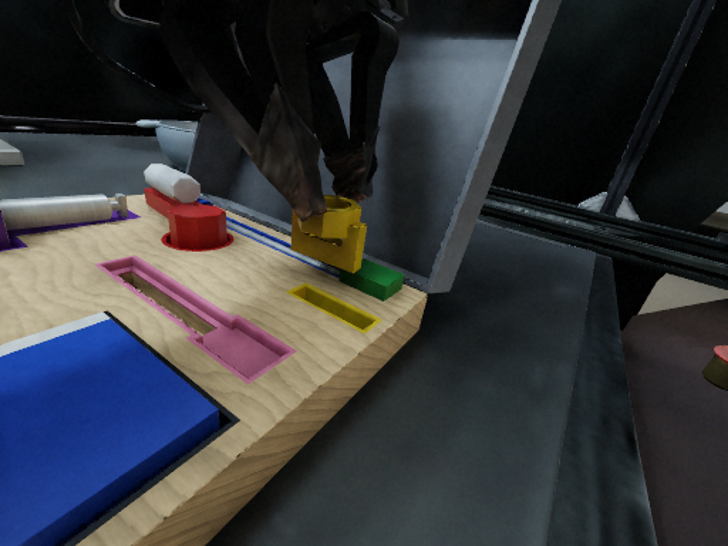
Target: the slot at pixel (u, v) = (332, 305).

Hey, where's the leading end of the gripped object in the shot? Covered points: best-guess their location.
[324, 259]
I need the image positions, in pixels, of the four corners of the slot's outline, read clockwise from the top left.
[291, 292], [306, 285], [376, 319], [363, 329]
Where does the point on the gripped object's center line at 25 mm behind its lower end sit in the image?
[329, 208]
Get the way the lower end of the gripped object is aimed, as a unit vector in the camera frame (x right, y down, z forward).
[-0.14, 0.88, 0.44]
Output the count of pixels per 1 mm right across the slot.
2.3
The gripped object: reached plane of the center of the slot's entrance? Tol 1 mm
no
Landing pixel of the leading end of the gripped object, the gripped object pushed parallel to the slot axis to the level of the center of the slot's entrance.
[322, 277]
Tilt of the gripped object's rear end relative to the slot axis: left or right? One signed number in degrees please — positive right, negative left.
0
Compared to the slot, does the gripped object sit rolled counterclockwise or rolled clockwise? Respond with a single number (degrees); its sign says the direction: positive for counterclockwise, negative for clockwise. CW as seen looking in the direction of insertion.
6
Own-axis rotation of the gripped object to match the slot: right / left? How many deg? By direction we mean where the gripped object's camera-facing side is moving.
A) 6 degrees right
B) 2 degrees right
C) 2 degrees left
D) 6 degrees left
D
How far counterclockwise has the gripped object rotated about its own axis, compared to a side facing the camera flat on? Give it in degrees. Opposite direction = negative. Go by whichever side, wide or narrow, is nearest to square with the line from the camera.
-31
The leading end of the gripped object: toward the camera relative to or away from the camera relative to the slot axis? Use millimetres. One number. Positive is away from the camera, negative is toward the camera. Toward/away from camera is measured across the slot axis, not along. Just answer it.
25.4
